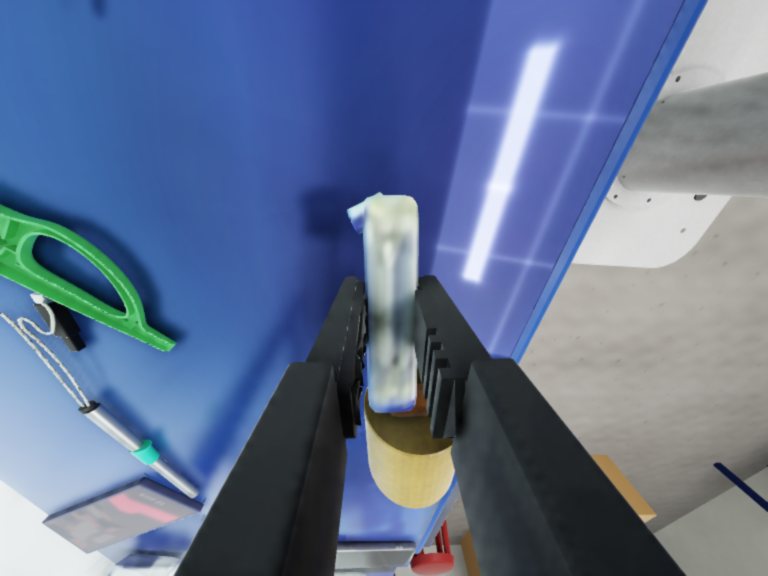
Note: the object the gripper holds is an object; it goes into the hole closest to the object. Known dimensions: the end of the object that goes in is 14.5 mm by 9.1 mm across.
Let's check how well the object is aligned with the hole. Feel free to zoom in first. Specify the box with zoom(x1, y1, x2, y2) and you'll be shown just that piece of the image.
zoom(240, 200, 510, 470)
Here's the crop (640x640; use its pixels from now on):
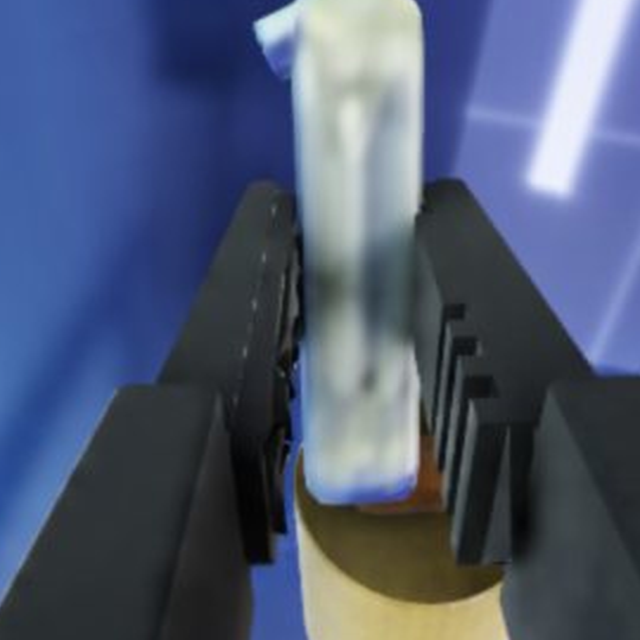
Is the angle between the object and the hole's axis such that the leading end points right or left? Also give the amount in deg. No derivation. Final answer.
Right, 3°
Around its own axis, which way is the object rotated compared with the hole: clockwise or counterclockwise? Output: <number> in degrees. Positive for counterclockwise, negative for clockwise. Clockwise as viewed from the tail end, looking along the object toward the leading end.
-1
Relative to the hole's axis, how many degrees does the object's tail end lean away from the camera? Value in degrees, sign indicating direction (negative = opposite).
18
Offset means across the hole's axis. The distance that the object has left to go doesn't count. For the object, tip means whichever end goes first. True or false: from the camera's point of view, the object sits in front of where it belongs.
True
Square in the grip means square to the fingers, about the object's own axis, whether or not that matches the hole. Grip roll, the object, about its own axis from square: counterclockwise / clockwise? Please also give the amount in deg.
Counterclockwise, 2°
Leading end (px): [360, 487]
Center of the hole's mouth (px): [413, 471]
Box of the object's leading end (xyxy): [310, 464, 415, 512]
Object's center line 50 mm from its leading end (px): [353, 98]
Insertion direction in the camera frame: [0.01, 0.89, 0.46]
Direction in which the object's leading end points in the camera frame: [0.02, 0.99, 0.16]
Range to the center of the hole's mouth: 8.2 cm
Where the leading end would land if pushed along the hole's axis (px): [360, 492]
